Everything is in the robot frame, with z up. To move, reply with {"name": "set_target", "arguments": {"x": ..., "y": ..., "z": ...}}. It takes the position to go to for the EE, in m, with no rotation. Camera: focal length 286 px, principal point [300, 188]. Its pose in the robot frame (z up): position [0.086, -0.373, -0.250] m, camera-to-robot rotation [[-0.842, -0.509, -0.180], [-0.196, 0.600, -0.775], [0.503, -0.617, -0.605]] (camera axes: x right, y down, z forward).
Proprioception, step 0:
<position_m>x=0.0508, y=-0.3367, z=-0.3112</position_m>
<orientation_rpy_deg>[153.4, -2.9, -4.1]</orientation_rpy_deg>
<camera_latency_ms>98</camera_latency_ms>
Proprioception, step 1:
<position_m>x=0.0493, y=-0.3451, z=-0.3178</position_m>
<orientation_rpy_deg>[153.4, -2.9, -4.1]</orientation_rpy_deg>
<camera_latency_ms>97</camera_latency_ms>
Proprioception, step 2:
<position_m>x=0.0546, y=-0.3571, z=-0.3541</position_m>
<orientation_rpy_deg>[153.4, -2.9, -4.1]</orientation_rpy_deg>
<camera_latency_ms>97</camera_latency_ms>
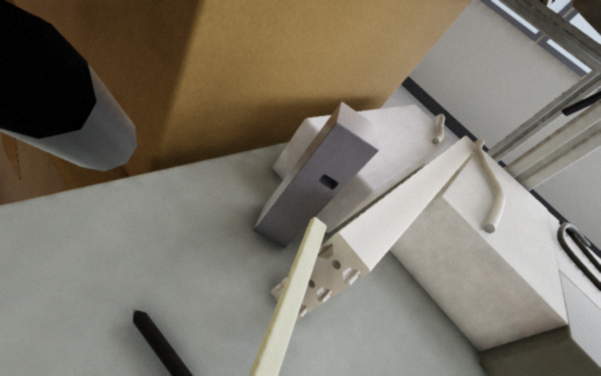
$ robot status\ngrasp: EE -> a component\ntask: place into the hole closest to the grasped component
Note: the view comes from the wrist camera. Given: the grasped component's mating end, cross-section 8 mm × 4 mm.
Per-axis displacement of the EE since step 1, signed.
x=0.0053, y=-0.0120, z=-0.0363
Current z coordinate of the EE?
-0.3541 m
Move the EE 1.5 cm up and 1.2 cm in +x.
{"name": "set_target", "arguments": {"x": 0.0666, "y": -0.3571, "z": -0.3391}}
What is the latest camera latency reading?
97 ms
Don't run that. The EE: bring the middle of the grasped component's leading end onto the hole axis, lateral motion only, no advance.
{"name": "set_target", "arguments": {"x": 0.0543, "y": -0.3571, "z": -0.3530}}
